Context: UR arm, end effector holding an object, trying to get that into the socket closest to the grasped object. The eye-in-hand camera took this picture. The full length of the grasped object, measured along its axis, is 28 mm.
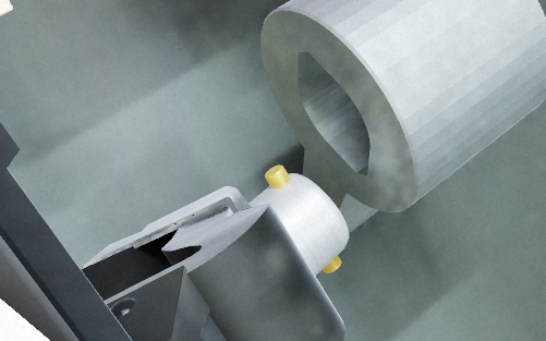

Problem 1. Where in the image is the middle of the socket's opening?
(333, 114)
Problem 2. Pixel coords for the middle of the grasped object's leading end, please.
(318, 207)
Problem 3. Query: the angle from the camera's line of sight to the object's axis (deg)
70
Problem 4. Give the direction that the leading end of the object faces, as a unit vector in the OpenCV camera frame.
[0.68, -0.57, 0.46]
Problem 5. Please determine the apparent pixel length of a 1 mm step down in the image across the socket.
5.1
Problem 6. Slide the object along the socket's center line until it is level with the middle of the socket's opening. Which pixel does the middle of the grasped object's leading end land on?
(351, 183)
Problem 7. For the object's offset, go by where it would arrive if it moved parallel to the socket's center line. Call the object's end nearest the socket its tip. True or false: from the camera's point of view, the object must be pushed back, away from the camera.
False
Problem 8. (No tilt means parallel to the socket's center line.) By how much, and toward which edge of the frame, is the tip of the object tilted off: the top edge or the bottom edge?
5° toward the top edge
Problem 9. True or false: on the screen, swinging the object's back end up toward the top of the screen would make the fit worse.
False
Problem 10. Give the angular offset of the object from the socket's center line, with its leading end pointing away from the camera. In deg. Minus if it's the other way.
0
